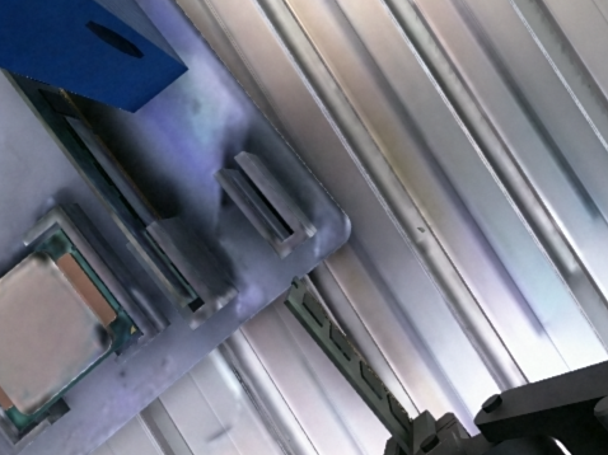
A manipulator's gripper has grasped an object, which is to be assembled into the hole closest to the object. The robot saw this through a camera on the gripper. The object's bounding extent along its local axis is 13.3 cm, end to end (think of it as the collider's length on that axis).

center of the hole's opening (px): (118, 42)
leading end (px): (290, 287)
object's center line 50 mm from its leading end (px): (392, 413)
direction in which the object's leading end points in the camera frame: [-0.63, -0.78, -0.03]
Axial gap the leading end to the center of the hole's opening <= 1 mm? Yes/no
no
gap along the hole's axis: 82.5 mm
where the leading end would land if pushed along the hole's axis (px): (126, 76)
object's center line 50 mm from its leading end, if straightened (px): (392, 418)
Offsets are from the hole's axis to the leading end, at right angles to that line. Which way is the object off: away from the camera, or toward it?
away
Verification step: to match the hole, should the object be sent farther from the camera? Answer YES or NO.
NO
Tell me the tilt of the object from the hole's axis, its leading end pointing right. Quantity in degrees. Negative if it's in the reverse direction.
-1
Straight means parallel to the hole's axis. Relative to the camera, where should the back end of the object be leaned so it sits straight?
Toward the camera
